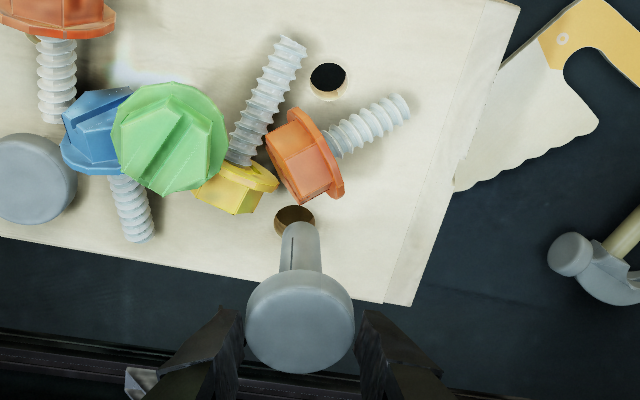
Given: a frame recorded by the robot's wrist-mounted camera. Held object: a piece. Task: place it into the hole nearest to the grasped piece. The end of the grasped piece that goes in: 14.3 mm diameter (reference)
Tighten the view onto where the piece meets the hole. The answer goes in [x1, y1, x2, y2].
[210, 160, 380, 330]
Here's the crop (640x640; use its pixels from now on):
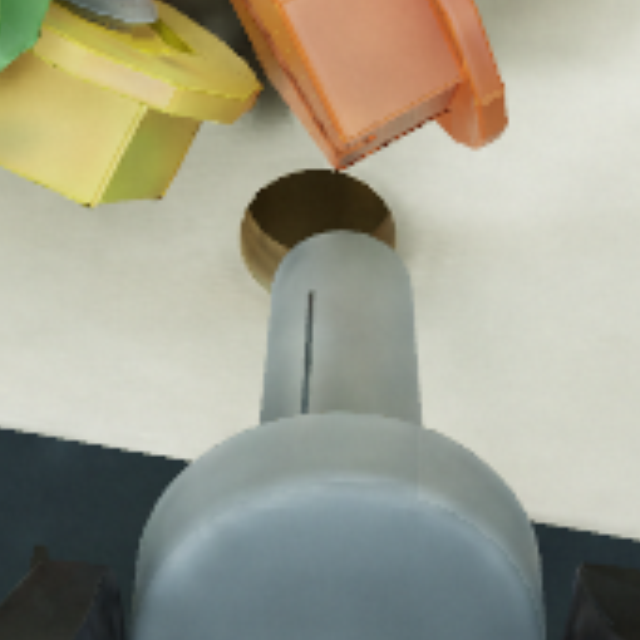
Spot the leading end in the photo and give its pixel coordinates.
[342, 290]
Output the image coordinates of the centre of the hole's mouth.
[318, 239]
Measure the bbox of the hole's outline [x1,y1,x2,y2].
[239, 169, 396, 307]
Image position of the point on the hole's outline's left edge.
[238, 238]
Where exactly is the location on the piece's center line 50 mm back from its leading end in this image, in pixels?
[338, 615]
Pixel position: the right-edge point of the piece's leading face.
[412, 290]
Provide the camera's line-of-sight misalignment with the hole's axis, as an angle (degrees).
28°
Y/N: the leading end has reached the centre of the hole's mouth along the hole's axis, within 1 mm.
No
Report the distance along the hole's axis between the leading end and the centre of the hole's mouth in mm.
7.7 mm
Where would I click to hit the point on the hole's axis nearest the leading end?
[317, 276]
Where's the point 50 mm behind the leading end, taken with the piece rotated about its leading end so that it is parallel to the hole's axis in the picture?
[342, 604]
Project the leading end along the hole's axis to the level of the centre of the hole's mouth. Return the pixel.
[342, 253]
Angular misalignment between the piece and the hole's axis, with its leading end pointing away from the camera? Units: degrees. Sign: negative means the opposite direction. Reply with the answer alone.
-1
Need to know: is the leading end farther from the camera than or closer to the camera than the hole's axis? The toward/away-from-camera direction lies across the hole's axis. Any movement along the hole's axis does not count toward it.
Farther
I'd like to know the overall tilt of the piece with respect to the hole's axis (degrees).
1°
